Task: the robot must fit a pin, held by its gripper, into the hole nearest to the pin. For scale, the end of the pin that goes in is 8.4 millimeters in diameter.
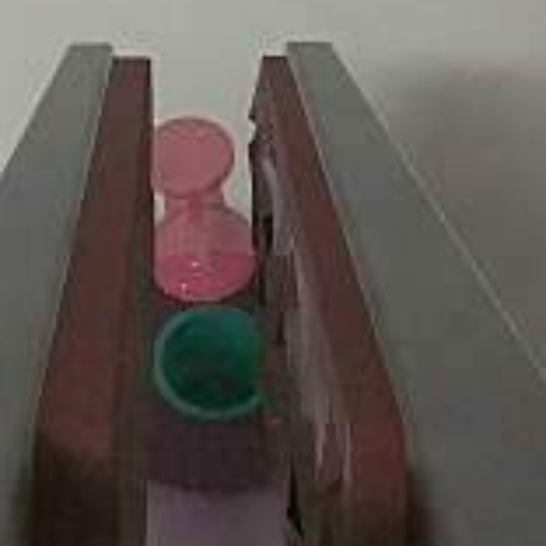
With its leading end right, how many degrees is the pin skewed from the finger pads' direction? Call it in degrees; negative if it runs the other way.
6
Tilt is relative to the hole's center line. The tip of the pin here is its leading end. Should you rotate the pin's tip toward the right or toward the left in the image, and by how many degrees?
Toward the left, 5°
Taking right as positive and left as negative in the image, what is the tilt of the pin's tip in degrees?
5°
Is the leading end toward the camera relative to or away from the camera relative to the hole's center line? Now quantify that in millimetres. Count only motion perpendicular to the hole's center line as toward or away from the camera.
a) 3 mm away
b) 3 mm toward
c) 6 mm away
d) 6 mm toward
a
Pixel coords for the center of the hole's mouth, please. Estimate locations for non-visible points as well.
(214, 358)
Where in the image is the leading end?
(215, 326)
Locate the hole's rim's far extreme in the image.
(213, 312)
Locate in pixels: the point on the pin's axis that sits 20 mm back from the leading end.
(191, 181)
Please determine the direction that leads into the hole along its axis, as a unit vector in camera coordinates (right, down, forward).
[0.05, 0.73, 0.68]
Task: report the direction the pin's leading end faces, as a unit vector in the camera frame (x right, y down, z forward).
[0.13, 0.72, 0.69]
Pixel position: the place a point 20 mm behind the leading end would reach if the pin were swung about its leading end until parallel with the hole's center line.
(212, 176)
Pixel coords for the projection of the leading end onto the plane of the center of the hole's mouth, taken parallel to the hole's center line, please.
(215, 334)
